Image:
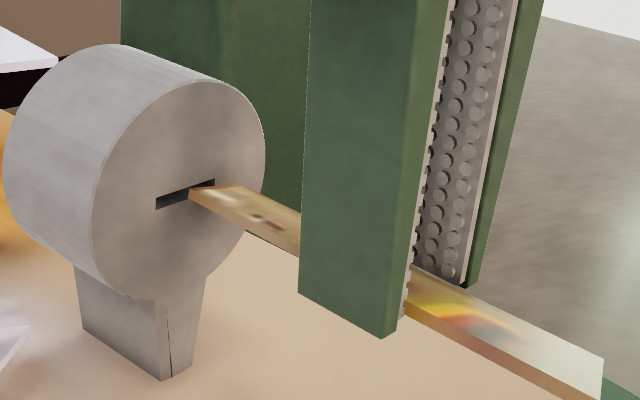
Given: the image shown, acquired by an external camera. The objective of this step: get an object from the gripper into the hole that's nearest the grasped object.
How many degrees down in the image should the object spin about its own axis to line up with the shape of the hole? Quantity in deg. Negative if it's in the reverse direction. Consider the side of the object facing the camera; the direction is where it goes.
12

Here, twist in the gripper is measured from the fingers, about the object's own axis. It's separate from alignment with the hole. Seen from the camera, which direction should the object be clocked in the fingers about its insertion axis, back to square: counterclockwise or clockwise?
counterclockwise

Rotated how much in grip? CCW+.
-13°

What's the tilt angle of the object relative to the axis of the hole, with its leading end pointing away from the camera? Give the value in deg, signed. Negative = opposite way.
1

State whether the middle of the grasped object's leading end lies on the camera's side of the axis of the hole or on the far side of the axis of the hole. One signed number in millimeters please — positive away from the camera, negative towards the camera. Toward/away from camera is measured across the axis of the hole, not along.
2.6

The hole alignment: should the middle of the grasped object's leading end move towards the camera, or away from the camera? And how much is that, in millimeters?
Towards, 2.6 mm

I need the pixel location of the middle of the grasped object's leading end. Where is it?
(213, 190)

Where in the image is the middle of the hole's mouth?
(186, 193)

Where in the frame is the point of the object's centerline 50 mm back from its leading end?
(366, 267)

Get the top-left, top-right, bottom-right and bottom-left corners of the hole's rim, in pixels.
(155, 197), (214, 178), (214, 189), (155, 210)

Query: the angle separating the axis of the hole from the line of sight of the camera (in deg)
49 degrees

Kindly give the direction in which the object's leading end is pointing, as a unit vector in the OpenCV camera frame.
[-0.74, -0.35, 0.57]

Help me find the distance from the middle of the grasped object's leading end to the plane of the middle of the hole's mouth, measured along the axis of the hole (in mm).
5.4 mm

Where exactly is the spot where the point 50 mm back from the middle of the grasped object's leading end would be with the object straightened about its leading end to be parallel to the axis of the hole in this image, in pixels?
(369, 264)

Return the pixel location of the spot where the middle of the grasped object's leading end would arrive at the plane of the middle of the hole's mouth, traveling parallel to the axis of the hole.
(198, 182)
